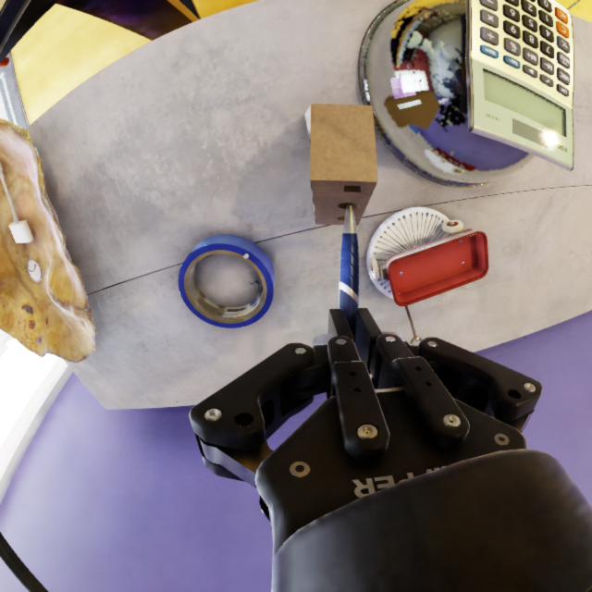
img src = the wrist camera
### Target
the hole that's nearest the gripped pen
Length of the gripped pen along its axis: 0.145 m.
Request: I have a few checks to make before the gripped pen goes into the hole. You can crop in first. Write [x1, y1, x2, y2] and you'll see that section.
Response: [280, 180, 390, 290]
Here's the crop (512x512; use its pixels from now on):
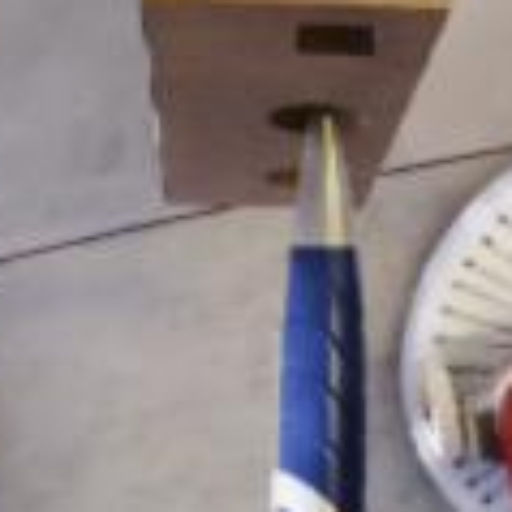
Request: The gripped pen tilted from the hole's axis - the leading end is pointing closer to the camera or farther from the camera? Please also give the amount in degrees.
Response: 12° closer
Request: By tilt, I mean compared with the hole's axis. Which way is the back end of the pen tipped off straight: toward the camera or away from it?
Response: The back end is tipped away from the camera.
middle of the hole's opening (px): x=318, y=120
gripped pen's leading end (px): x=322, y=117
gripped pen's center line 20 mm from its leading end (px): x=323, y=283
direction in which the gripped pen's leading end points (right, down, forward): [-0.01, -0.98, -0.20]
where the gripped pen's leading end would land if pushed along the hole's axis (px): x=322, y=106
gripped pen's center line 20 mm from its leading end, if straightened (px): x=323, y=280
